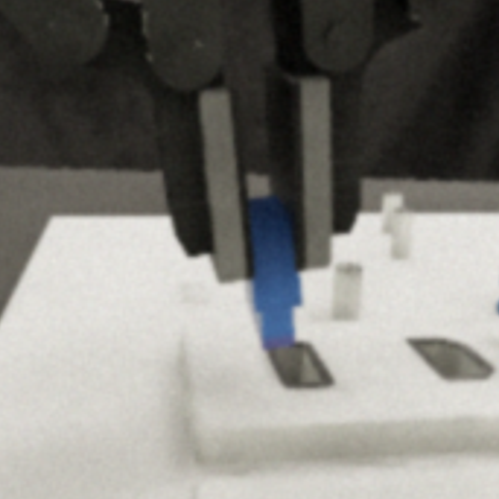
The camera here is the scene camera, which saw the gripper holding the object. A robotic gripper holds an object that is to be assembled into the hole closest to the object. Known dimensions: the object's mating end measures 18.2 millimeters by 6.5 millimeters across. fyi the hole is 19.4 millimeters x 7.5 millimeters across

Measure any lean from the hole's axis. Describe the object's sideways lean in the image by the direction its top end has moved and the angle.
Left, 4°
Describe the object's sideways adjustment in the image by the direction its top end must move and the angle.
Right, 4°
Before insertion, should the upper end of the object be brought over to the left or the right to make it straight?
right
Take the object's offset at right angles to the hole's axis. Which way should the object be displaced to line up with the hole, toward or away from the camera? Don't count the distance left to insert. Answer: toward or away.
away
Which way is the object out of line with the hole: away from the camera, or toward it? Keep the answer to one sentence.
It is out of line toward the camera.
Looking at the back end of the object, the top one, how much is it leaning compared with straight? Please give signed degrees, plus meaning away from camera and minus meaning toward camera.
-15°
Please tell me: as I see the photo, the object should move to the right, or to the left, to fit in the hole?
To the right
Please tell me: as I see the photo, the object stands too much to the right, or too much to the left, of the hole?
Too much to the left
